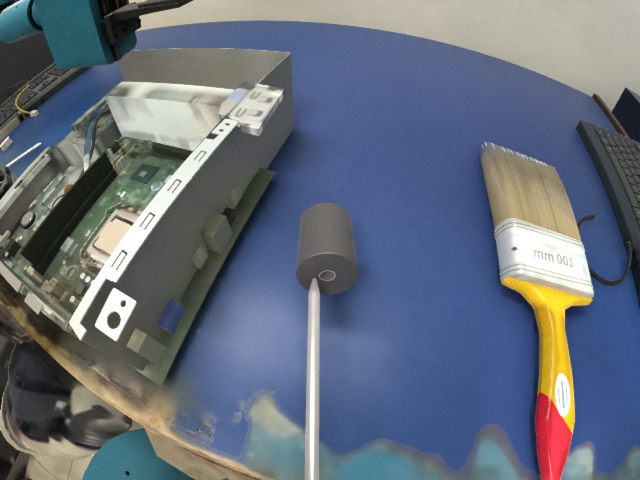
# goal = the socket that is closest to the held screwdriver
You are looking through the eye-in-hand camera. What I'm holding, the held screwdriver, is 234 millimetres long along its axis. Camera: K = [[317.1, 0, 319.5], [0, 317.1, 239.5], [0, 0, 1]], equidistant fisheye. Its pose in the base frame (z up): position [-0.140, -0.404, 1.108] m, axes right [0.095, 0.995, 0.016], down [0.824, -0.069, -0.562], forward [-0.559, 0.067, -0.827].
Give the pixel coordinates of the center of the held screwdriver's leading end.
(314, 278)

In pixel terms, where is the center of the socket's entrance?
(327, 275)

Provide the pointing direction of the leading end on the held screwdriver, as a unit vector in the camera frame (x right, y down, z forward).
[0.01, -0.72, 0.69]

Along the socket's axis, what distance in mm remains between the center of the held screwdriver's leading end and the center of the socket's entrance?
2.9 mm

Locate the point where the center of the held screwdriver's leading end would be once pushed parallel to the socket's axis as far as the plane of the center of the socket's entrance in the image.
(314, 275)

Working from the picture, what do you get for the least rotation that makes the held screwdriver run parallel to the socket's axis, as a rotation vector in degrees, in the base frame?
[-1, -5, 1]

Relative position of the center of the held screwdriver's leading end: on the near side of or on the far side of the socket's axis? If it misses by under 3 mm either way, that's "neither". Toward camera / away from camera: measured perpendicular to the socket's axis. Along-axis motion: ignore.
neither

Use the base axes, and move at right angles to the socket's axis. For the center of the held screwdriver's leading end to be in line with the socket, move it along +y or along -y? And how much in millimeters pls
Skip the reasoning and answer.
+y, 7.3 mm

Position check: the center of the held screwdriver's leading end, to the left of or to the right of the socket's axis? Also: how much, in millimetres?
left, 7.4 mm

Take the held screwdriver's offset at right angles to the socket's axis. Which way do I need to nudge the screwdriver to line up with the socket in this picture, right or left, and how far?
Right, 7.4 mm

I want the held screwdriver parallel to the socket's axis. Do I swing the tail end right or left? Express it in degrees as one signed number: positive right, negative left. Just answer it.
+1

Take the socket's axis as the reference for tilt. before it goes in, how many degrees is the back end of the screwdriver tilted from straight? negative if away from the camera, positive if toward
-5°

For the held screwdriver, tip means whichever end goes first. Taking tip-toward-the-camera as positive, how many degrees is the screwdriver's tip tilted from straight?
5 degrees
